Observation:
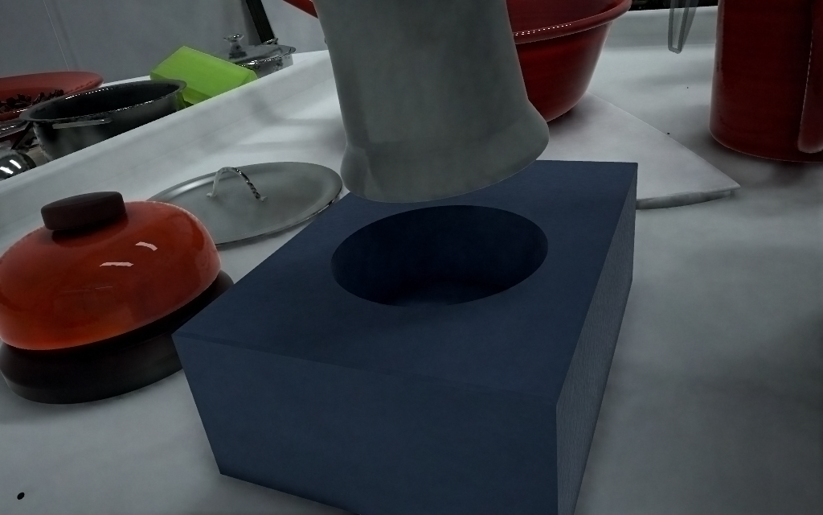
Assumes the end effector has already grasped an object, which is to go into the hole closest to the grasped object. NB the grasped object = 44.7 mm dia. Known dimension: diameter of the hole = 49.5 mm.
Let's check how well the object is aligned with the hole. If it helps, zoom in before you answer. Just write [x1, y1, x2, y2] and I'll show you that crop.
[140, 0, 650, 510]
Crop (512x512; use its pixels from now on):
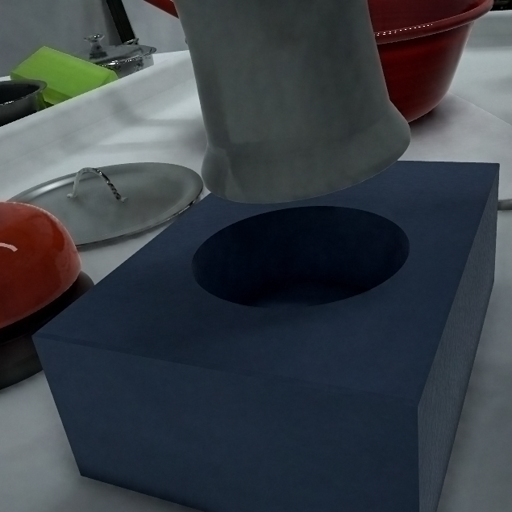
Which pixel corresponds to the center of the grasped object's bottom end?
(305, 156)
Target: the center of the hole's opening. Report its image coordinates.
(298, 249)
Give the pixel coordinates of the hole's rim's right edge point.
(407, 237)
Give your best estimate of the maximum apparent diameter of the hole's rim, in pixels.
219 px
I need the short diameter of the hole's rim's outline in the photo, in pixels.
99 px
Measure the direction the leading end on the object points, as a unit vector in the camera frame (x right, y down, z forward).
[0.22, 0.85, 0.48]
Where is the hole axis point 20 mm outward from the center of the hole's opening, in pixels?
(289, 166)
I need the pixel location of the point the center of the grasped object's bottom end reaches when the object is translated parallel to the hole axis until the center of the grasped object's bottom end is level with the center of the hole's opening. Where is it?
(314, 246)
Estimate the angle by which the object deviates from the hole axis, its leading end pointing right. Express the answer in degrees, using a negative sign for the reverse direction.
+6
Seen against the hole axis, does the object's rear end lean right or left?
Left
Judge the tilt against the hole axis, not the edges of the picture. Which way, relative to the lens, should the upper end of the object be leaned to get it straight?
Away from the lens
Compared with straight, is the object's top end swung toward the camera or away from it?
The top end is swung toward the camera.
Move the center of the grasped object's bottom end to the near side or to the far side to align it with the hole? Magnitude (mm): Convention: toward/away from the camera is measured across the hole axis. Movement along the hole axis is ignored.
Near side, 1 mm
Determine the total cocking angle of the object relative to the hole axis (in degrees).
6 degrees
